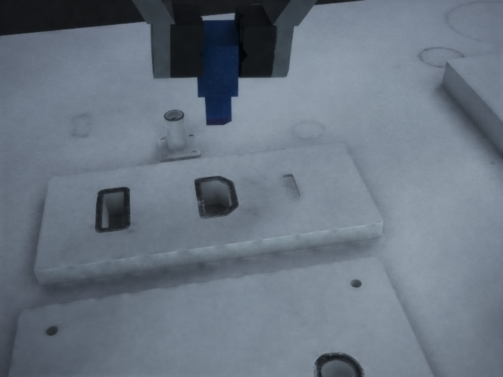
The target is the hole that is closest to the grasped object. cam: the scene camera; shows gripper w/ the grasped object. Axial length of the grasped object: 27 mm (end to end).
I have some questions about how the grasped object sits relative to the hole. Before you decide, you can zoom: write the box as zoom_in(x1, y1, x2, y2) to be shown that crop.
zoom_in(80, 10, 330, 260)
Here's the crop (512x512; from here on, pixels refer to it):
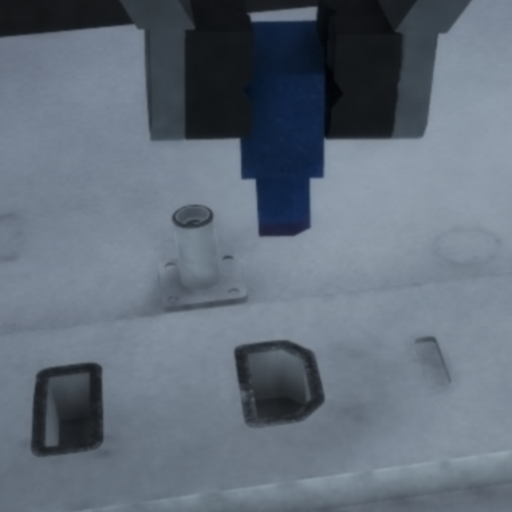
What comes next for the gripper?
Tilt the grasped object's rear end 2° towards the camera, pivoting on its bottom. Move the grasped object 3.4 mm left and 2.4 mm towards the camera. Then slide it straight in.
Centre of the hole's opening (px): (279, 380)
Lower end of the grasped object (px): (285, 209)
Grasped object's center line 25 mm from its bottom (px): (278, 61)
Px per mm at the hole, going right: 5.7
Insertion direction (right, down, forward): [0.03, 0.78, 0.63]
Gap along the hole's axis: 33.6 mm
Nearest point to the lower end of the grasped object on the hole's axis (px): (264, 218)
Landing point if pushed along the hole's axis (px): (297, 370)
